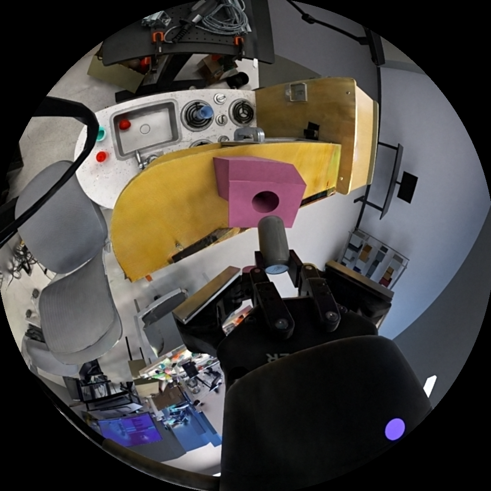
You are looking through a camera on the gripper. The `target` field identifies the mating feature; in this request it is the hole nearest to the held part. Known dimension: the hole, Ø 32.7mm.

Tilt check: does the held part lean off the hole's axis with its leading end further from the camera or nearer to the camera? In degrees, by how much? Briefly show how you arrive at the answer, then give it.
If it were straight, the held part would be seen about 46° from end-on
It's seen about 52° from end-on
Its tail end leans 52 - 46 = 6° further from the camera, so its leading end points nearer to the camera
Final answer: Nearer, 6 degrees

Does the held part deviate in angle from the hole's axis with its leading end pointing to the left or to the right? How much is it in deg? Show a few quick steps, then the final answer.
Leading end at [270, 223]
50 mm back along its center line: [276, 265]
If it were straight, that would be at [279, 262]
The difference has a component of 3.6 px to the left
At about 1.09 px/mm, that's 3.6 / 1.09 = 3.3 mm
Its tail end leans asin(3.3 / 50) = 4° that way, so its leading end points to the right
Final answer: Right, 4 degrees

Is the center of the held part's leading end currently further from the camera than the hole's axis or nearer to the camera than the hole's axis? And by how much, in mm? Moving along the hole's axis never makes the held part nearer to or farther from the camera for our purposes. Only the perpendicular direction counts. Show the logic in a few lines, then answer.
Leading end at [270, 223], hole at [265, 202]
Gap along the axis ≈ 27.2 mm
Pushed straight in, it lands at [266, 207]
Its miss has a component of 5.2 px further from the camera
Scale that way ≈ 0.65 px/mm
Offset = 5.2 / 0.65 = 8.0 mm
Final answer: Further, 8.0 mm

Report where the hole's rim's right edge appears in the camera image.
[279, 199]

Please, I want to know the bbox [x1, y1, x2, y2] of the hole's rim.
[251, 190, 279, 213]

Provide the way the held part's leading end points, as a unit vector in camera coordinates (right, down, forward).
[-0.03, -0.85, 0.52]

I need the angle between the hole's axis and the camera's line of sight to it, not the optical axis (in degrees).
39 degrees
